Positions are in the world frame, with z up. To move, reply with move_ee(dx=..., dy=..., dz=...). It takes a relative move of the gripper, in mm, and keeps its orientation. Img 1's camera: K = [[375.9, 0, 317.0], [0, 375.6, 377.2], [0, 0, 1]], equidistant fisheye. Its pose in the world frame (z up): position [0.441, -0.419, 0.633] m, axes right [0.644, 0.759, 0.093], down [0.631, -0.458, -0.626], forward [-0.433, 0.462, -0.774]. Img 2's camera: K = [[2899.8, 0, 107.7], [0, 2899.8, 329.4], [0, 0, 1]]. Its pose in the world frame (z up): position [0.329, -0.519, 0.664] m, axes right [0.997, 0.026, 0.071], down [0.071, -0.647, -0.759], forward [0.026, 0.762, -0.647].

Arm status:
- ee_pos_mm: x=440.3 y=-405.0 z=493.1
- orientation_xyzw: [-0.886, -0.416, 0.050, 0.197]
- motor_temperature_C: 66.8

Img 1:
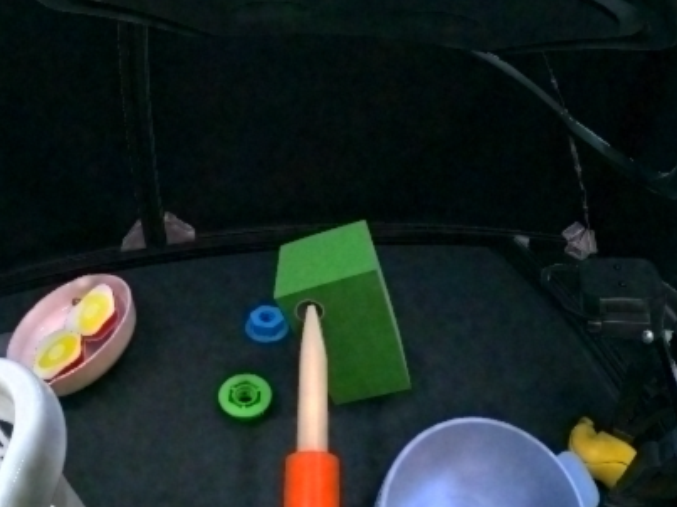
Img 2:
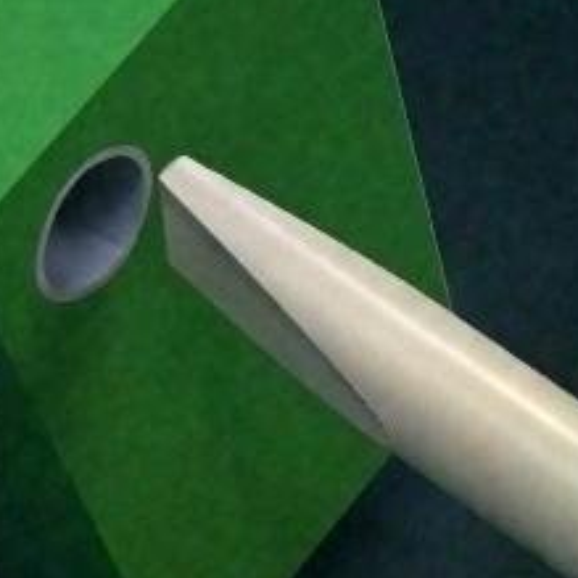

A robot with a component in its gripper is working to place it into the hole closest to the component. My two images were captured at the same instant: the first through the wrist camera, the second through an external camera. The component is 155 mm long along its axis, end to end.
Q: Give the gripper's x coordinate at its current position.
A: 440.3
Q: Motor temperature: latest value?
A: 66.8 C
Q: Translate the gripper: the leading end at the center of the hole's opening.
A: move_ee(dx=-6.4, dy=2.8, dz=-4.8)
